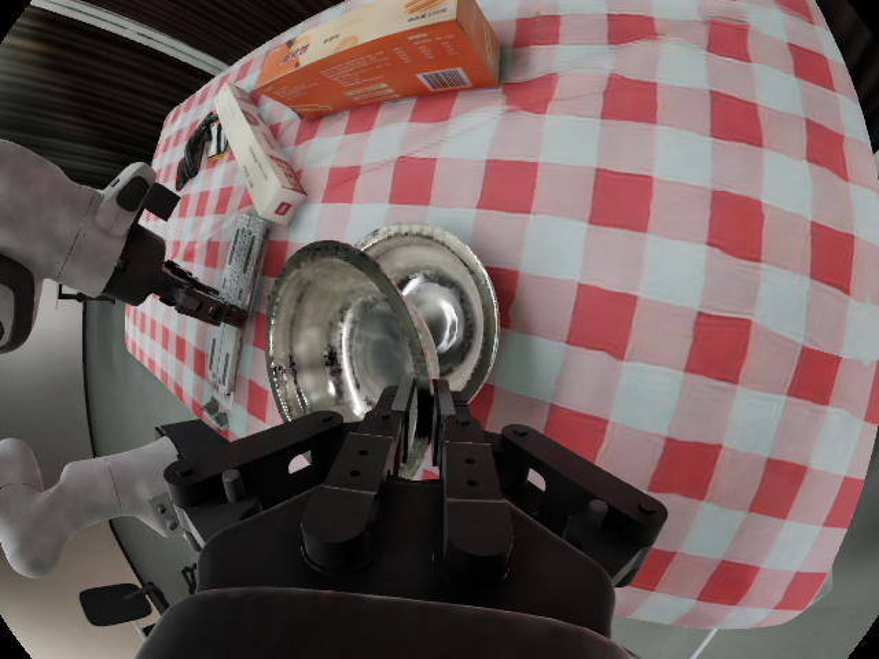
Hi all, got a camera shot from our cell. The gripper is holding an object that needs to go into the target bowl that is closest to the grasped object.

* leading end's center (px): [385, 359]
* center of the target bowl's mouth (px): [396, 324]
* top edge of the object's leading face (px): [376, 298]
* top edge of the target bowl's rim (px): [392, 233]
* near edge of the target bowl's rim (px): [486, 316]
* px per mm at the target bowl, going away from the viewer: 1.3
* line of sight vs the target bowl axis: 34 deg
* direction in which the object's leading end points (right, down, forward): [0.58, -0.13, 0.80]
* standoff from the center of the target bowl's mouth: 19 mm
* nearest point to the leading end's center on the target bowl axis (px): [378, 324]
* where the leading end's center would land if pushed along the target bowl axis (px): [403, 357]
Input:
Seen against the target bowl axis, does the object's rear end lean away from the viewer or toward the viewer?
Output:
away
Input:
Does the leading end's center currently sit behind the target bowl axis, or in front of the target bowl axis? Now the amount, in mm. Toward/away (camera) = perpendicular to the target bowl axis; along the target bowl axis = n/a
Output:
in front, 3 mm
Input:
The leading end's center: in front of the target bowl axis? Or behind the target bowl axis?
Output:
in front
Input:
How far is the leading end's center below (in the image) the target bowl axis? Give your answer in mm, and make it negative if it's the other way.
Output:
+21
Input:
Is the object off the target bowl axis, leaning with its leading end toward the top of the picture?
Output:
yes
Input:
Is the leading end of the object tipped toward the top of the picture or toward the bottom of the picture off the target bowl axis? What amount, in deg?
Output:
up, 6 deg
